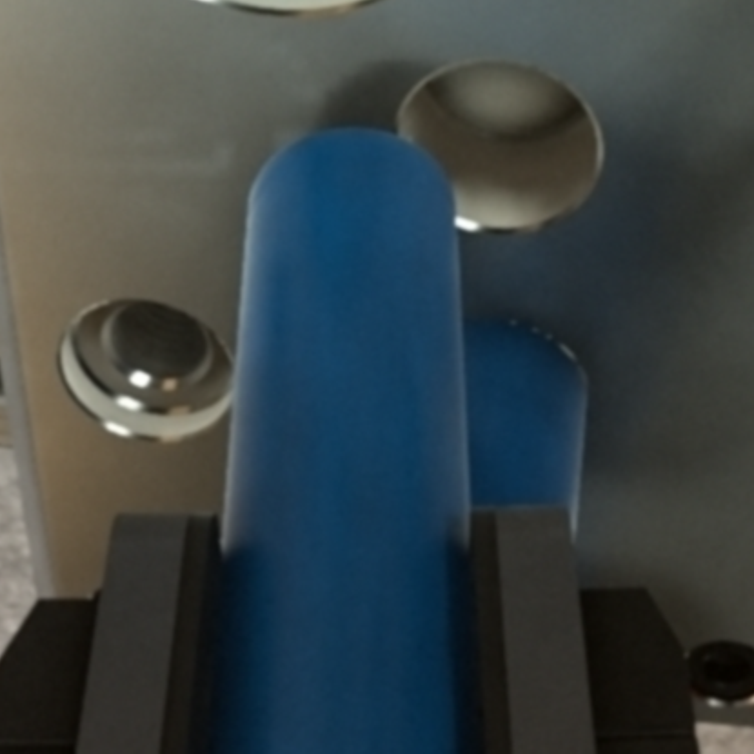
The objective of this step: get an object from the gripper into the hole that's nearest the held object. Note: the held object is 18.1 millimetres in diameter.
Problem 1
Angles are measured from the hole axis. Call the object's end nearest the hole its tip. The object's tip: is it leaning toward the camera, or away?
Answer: toward
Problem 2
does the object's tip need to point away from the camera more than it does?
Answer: yes
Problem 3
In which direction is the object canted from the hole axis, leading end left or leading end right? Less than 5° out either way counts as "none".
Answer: left
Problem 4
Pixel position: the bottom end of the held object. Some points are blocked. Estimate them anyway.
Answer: [352, 202]
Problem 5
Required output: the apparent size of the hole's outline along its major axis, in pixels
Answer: 201 px
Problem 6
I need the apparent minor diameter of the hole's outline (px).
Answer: 164 px
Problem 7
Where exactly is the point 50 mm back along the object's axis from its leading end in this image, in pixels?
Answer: [344, 700]
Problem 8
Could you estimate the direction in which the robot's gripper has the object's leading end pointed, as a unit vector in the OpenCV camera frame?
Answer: [-0.02, -0.62, 0.79]
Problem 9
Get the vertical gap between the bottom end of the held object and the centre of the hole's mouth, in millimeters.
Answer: 10.5 mm
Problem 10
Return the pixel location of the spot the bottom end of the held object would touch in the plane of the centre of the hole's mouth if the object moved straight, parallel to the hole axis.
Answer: [371, 136]
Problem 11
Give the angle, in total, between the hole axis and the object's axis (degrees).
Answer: 11°
